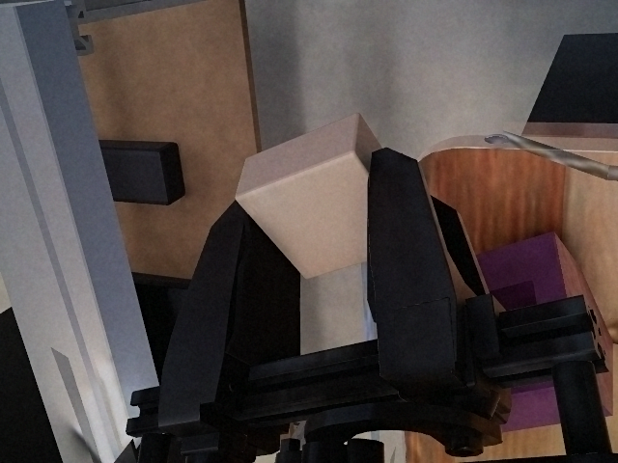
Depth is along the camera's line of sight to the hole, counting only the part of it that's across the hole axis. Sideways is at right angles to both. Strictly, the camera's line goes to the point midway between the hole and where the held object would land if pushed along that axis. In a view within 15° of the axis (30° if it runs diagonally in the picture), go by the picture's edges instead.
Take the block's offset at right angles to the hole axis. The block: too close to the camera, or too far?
Too far
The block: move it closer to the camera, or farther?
Closer
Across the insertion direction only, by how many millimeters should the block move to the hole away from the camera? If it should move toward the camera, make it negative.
-15.3 mm
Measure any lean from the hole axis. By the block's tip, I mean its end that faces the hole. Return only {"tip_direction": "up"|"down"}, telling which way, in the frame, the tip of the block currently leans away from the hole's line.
{"tip_direction": "down"}
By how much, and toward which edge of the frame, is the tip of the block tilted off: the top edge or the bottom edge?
8° toward the bottom edge
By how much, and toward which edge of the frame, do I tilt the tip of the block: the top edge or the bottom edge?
8° toward the top edge
